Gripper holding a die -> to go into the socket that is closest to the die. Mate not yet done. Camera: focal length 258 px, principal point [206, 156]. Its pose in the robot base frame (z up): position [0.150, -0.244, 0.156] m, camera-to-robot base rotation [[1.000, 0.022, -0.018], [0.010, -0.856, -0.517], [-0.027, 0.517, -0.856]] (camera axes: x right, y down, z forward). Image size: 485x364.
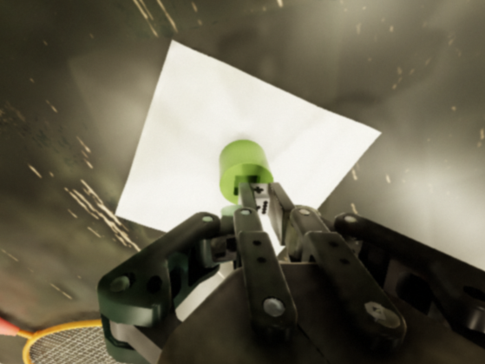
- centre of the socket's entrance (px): [246, 185]
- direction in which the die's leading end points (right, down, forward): [0.02, -0.51, 0.86]
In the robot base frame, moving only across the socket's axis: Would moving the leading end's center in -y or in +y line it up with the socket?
+y
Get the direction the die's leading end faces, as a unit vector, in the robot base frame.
[-0.01, -0.01, -1.00]
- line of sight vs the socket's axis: 38.2°
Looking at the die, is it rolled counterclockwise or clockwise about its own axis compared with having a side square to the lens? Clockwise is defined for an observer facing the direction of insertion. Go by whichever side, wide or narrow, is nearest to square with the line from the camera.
clockwise
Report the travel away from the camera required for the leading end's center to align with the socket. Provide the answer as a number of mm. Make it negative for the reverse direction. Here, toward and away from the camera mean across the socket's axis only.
-4.4
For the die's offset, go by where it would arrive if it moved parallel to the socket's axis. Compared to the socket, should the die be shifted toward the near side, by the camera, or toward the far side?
Toward the near side, 4.4 mm.
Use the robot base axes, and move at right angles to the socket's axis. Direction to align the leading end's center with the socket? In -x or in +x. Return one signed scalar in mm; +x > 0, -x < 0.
-5.8
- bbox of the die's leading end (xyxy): [242, 182, 268, 201]
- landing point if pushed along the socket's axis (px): [254, 189]
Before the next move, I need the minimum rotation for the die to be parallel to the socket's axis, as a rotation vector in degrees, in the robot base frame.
[0, -1, 0]
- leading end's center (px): [255, 191]
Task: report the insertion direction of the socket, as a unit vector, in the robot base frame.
[0.00, 0.00, -1.00]
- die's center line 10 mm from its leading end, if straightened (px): [257, 201]
